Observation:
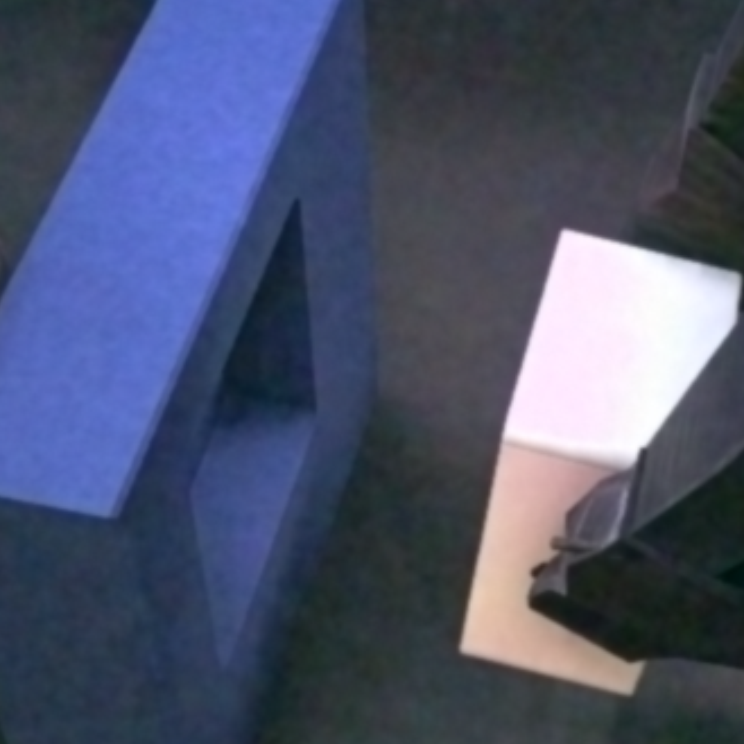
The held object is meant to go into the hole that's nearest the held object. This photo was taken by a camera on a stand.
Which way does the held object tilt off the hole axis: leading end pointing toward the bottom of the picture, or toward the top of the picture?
up

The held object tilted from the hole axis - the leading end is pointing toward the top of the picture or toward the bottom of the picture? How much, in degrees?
3° up

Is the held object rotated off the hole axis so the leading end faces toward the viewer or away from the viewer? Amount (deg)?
4° toward

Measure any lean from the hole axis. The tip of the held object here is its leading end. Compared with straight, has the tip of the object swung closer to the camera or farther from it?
closer

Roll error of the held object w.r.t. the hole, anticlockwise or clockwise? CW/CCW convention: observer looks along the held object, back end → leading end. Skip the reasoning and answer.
clockwise

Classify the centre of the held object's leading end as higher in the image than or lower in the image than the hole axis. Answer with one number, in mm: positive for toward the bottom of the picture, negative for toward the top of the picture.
-5.2

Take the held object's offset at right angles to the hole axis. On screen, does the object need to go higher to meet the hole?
No

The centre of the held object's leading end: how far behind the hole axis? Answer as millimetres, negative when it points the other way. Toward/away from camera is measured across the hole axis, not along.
-6.8

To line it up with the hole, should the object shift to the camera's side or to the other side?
the other side

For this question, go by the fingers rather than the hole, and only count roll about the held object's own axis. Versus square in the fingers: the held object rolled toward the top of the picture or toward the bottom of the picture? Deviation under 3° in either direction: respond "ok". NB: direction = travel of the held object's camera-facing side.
up
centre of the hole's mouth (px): (259, 437)
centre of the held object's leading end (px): (510, 440)
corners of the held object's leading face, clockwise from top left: (564, 216), (515, 449), (455, 662), (503, 427)
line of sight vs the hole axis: 76°
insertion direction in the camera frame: [-0.98, -0.19, 0.10]
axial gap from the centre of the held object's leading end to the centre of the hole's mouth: 30.5 mm
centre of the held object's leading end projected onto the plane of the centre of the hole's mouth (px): (254, 391)
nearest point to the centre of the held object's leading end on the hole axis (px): (507, 485)
